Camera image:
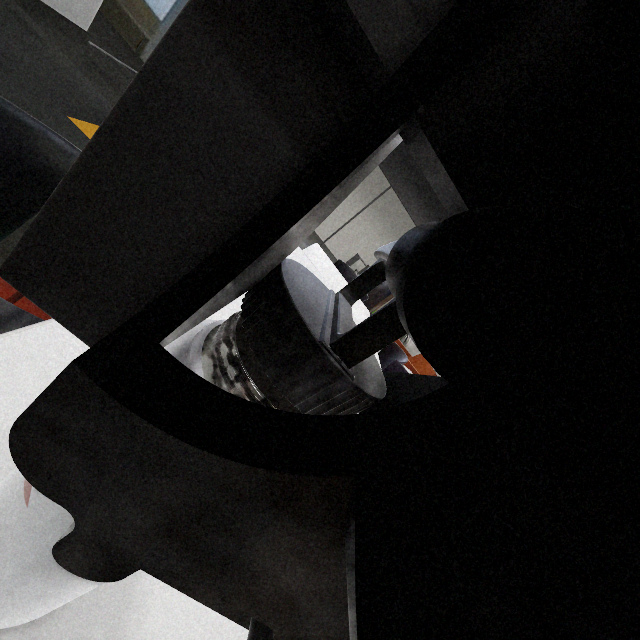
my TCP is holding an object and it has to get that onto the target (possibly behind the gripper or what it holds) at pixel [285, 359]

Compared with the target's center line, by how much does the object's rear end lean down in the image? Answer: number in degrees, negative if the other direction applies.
0
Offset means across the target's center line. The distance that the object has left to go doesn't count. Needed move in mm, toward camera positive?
2.6 mm
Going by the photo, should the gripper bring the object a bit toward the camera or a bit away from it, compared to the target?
A bit toward the camera, 2.6 mm.
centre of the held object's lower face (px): (300, 350)
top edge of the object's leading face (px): (256, 289)
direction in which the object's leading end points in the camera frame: [-0.77, 0.57, 0.28]
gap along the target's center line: 0.0069 m
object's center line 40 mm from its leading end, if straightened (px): (374, 297)
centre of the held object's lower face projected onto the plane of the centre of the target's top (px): (288, 358)
